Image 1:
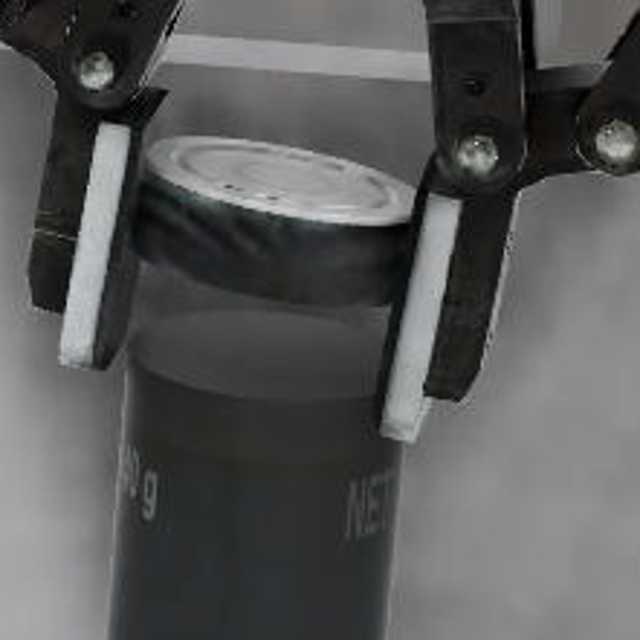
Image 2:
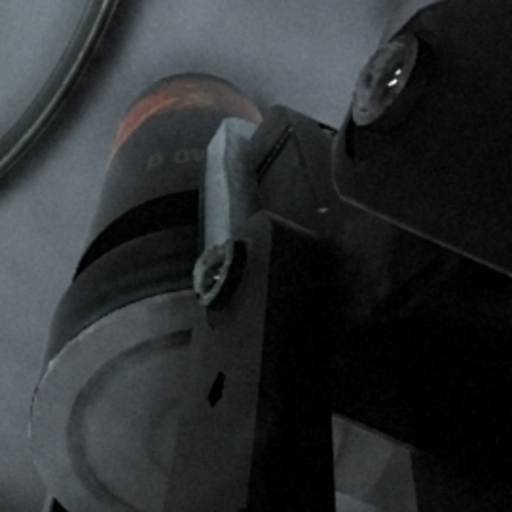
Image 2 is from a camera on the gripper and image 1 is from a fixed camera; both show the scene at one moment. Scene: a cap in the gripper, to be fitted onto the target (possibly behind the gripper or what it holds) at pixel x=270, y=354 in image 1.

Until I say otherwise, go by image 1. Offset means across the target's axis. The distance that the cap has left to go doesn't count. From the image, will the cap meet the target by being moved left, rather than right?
No
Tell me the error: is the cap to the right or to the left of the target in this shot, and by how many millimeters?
To the left, 1 millimeter
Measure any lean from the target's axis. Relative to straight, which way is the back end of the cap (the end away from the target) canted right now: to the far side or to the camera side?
Far side
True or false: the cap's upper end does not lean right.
false
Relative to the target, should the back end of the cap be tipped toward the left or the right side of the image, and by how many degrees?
Toward the left side, 6 degrees
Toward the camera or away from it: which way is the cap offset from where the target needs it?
Toward
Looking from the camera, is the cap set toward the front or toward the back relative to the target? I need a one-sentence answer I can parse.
It is set toward the front.
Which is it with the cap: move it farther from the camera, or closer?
Move it farther from the camera, 1 mm.
